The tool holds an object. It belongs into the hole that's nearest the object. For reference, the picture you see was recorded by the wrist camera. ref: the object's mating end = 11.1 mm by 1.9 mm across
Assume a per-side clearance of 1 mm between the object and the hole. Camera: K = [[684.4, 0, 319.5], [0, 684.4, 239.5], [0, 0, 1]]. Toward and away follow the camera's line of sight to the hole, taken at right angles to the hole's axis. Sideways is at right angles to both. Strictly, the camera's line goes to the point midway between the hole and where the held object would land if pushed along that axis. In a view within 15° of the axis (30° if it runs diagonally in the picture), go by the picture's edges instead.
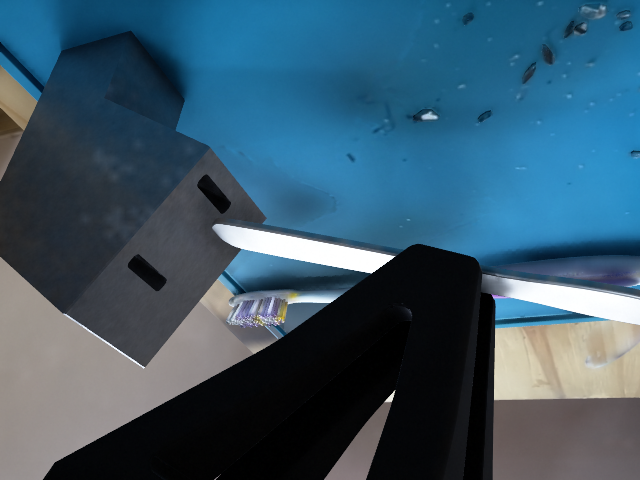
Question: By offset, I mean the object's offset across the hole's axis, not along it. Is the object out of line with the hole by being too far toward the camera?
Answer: No
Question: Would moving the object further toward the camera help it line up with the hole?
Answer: Yes
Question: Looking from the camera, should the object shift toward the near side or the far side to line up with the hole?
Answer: Near side
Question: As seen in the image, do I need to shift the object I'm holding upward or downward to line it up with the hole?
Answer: upward
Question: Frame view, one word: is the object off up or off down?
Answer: down
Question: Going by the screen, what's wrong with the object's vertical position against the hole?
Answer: It's low
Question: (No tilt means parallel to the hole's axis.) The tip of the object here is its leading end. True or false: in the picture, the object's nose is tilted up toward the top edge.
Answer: False
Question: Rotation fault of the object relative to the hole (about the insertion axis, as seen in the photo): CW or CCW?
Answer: CW
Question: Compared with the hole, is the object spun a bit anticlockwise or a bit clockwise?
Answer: clockwise
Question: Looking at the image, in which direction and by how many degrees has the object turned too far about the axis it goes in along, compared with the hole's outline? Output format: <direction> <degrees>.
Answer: clockwise 4
